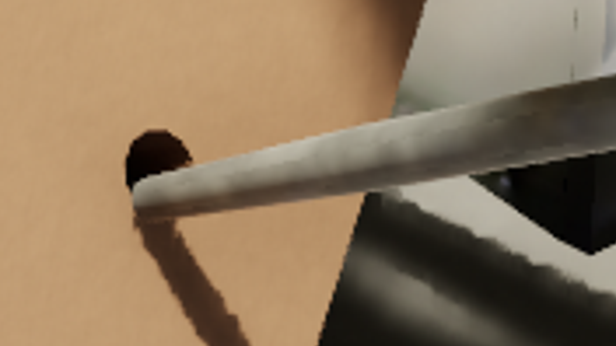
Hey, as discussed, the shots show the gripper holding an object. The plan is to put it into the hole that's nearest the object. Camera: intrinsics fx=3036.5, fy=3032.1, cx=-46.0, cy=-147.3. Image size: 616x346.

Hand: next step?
Swing the object's rear end 5° toward the viewer, pivoting on its leading end. Move the object 2 mm toward the top of the picture and 2 mm away from the viewer. Then slide it straight in.
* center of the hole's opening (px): [160, 173]
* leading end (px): [148, 200]
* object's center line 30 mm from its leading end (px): [479, 137]
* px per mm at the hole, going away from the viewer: 11.7
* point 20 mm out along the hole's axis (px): [352, 131]
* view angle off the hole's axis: 38°
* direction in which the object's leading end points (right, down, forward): [-0.61, 0.21, 0.76]
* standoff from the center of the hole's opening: 1 mm
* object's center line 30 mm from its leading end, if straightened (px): [450, 137]
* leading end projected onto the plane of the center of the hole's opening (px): [139, 202]
